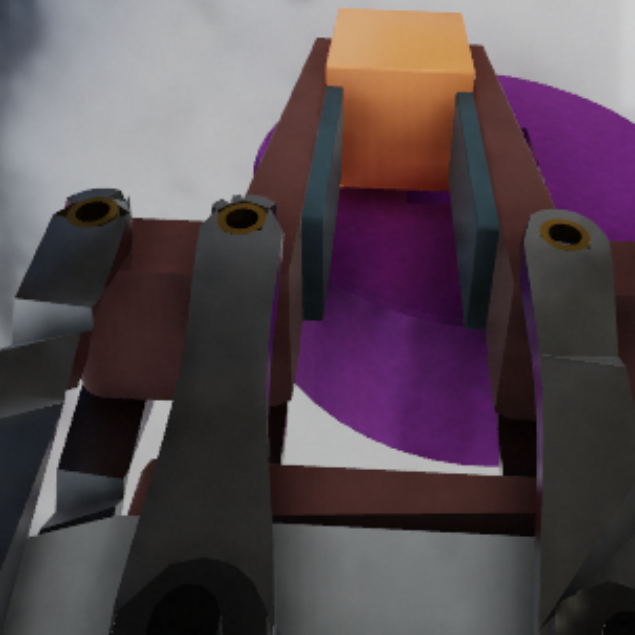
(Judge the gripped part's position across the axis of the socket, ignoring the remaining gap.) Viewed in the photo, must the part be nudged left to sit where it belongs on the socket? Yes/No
No
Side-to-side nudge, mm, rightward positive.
17 mm
